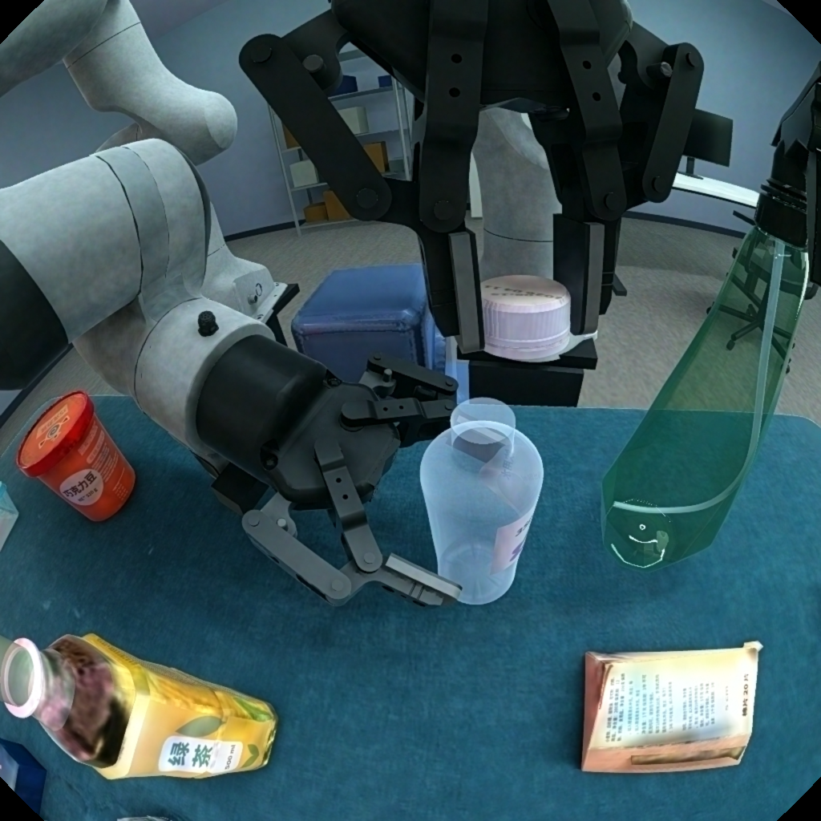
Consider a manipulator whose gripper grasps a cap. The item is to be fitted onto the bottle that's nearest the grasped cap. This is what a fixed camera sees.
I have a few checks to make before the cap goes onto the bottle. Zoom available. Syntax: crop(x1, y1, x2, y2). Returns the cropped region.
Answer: crop(340, 210, 600, 470)
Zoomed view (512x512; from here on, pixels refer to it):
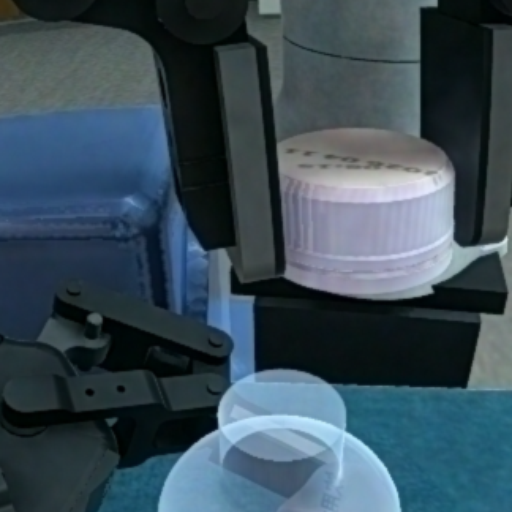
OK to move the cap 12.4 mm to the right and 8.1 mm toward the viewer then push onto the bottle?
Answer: No. That move goes the wrong way. Tilt the cap's top 3 degrees to the right and 6 degrees toward the viewer, pivoting on its leading end. Shift the cap 12.4 mm to the left and 8.1 mm toward the viewer. Then push it straight on.
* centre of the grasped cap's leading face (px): [357, 248]
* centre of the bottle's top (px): [282, 412]
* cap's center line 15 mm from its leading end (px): [356, 166]
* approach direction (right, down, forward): [0.12, 0.72, 0.68]
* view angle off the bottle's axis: 45 degrees
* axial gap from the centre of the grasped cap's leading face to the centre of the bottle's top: 32.9 mm
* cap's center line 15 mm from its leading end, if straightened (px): [361, 170]
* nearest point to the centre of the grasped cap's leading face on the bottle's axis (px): [283, 271]
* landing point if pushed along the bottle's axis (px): [346, 387]
